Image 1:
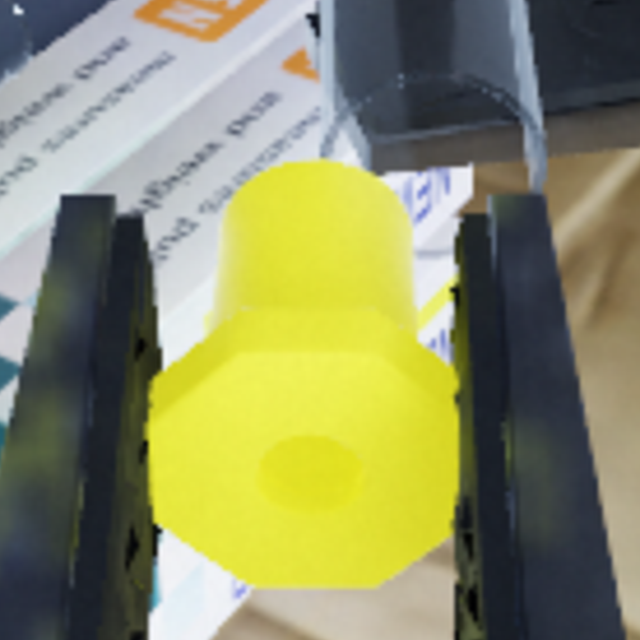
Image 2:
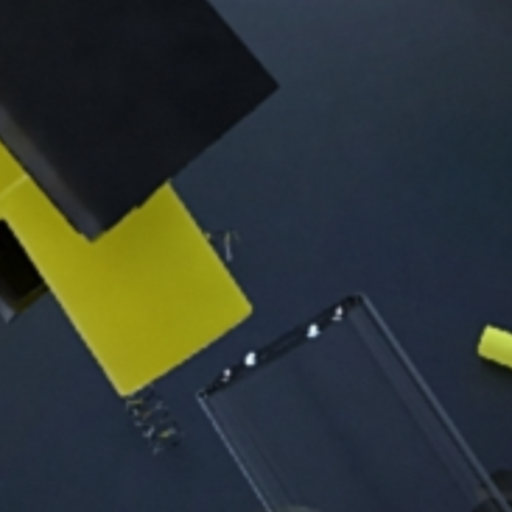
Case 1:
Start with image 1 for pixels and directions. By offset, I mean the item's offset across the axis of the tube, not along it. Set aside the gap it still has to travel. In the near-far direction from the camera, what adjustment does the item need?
Move it nearer the camera.

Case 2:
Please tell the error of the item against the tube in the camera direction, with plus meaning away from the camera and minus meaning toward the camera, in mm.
+4.1 mm

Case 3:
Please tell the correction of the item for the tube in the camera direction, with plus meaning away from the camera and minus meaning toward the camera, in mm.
-4.1 mm

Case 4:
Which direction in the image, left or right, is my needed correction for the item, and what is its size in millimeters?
Right, 9.8 mm

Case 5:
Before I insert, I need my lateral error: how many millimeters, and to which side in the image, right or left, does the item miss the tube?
9.8 mm, left
